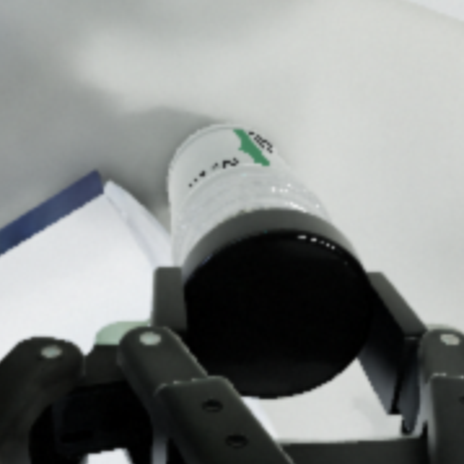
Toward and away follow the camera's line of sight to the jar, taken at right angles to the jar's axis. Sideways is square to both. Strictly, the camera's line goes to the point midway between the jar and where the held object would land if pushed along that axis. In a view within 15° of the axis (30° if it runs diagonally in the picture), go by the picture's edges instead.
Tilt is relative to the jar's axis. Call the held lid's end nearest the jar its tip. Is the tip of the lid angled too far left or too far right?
Too far right
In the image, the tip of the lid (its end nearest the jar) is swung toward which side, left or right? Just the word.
right
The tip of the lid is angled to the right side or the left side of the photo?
It is angled to the right side.
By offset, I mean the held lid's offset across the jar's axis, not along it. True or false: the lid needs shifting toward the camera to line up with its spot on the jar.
True
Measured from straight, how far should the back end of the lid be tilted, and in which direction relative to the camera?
6°, toward the camera
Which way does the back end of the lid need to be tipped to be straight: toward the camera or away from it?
The back end needs to be tipped toward the camera.
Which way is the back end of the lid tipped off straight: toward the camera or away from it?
The back end is tipped away from the camera.
